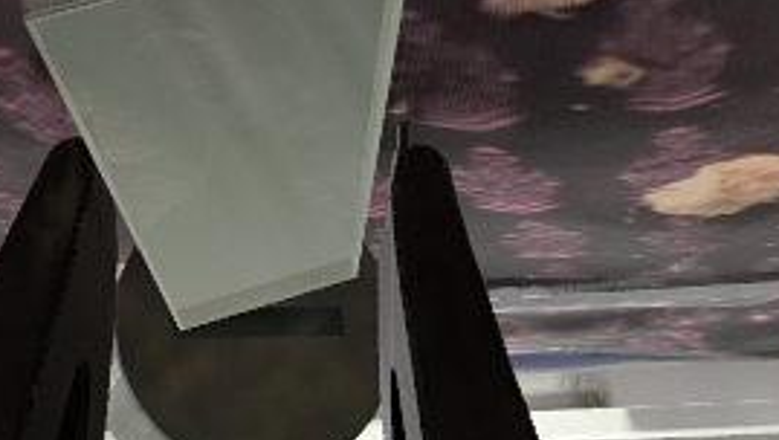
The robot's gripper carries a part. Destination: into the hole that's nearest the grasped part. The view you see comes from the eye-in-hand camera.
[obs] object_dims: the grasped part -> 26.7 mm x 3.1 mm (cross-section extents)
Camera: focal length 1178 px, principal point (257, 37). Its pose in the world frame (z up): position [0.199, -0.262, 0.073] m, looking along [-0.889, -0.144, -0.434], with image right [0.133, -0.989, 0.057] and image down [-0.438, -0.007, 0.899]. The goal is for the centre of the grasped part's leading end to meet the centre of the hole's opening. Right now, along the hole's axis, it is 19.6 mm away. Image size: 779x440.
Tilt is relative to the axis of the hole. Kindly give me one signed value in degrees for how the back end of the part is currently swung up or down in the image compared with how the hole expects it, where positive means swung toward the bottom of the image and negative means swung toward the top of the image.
+2°
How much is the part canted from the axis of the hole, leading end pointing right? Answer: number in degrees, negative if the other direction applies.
+15
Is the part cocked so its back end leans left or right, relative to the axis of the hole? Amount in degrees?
15° left
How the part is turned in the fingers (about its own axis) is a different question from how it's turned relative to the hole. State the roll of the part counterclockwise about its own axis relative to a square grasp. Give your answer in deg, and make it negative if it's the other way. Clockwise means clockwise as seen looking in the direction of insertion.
+17
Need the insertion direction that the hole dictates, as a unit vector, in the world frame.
[-1.00, 0.09, 0.00]
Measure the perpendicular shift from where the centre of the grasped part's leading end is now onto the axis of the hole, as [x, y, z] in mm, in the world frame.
[-0.3, -3.5, -0.2]
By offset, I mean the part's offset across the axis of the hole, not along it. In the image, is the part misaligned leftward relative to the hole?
Yes
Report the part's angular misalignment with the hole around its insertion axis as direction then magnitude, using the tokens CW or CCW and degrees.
CCW 13
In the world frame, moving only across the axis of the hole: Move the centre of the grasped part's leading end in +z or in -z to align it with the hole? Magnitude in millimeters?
0 mm
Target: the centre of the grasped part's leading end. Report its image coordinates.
(266, 293)
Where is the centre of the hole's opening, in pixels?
(259, 322)
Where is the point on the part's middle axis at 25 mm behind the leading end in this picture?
(260, 250)
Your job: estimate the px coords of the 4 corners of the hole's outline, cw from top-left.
(171, 308), (342, 306), (345, 335), (172, 338)
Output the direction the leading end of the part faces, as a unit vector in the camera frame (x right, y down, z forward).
[0.04, 0.42, 0.91]
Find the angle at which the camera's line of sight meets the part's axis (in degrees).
12
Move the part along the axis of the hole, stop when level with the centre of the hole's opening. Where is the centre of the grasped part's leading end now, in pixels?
(238, 323)
